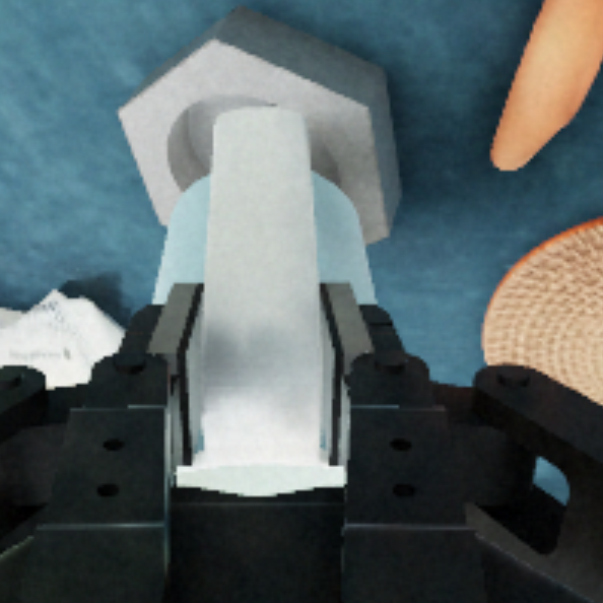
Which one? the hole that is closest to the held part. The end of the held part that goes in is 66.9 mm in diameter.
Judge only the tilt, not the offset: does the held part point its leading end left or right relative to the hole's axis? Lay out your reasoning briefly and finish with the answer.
Leading end at (264, 227)
50 mm back along its center line: (264, 351)
If it were straight, that would be at (211, 337)
The difference has a component of 53.5 px right
At about 3.34 px/mm, that's 53.5 / 3.34 = 16.0 mm
Its tail end leans asin(16.0 / 50) = 19° that way, so its leading end points left
=> left
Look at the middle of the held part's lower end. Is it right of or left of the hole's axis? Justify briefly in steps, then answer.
Leading end at (264, 227), hole at (250, 173)
Gap along the axis ≈ 25.2 mm
Pushed straight in, it lands at (286, 182)
Its miss has a component of 35.5 px right
Scale that way ≈ 2.73 px/mm
Offset = 35.5 / 2.73 = 13.0 mm
=> right
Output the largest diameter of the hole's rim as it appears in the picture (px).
184
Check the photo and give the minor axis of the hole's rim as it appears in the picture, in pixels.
134
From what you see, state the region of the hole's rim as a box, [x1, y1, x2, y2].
[166, 94, 340, 242]
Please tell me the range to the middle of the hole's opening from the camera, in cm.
27.8 cm
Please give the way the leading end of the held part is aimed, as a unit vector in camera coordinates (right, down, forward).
[0.01, -0.73, 0.68]
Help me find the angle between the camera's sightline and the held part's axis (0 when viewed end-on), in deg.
48
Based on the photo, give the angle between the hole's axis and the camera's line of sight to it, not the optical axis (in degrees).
44
